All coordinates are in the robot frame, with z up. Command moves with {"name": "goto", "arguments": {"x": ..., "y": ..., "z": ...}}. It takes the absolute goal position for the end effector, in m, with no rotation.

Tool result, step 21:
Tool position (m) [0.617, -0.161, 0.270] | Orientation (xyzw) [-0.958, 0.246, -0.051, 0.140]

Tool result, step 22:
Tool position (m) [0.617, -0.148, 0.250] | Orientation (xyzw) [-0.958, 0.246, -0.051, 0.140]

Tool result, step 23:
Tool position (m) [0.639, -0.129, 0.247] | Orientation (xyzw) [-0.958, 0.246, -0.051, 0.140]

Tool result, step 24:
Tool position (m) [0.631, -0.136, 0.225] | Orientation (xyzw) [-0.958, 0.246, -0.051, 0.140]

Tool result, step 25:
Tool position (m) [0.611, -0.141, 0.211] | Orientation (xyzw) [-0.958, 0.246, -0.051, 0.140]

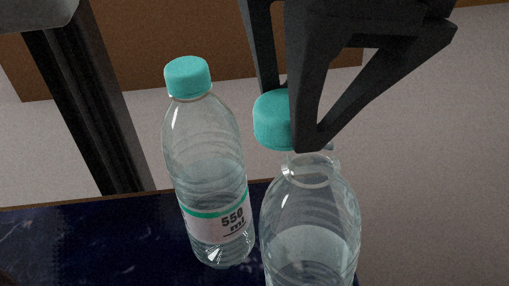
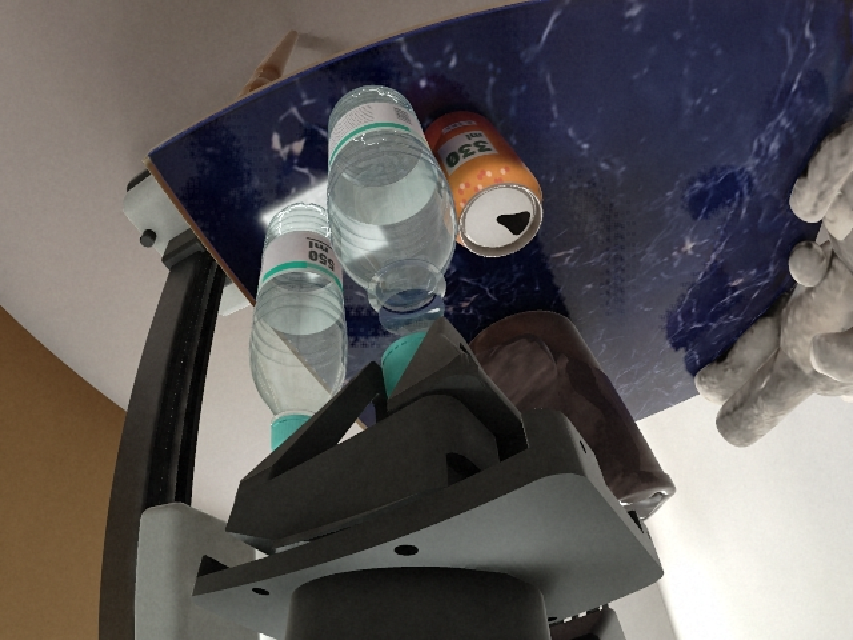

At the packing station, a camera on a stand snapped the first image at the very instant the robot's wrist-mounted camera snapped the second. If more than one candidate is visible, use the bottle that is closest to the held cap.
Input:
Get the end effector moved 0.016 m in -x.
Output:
{"name": "goto", "arguments": {"x": 0.595, "y": -0.141, "z": 0.211}}
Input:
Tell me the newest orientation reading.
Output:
[-0.958, 0.246, -0.051, 0.140]
